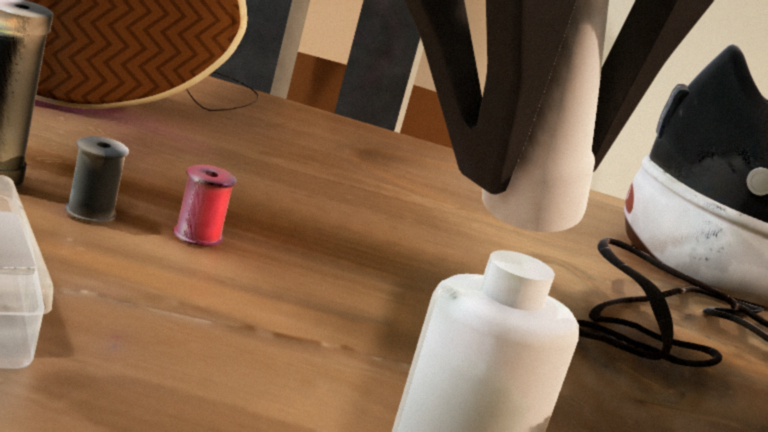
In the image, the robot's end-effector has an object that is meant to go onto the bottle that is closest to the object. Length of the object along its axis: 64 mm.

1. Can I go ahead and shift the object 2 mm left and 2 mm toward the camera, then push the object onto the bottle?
Not yet. That move goes the wrong way. Tilt the object's top 5° right and 14° away from the camera, pivoting on its leading end. Move the object 2 mm right and 2 mm toward the camera. Then guide it straight on.
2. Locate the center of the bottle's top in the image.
(522, 264)
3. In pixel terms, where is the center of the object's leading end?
(532, 203)
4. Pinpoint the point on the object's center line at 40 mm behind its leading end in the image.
(568, 45)
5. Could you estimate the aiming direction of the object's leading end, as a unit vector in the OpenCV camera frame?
[-0.12, 0.84, 0.54]
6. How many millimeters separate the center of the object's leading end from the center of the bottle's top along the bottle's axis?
14 mm
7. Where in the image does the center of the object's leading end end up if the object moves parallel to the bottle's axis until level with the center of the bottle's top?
(514, 259)
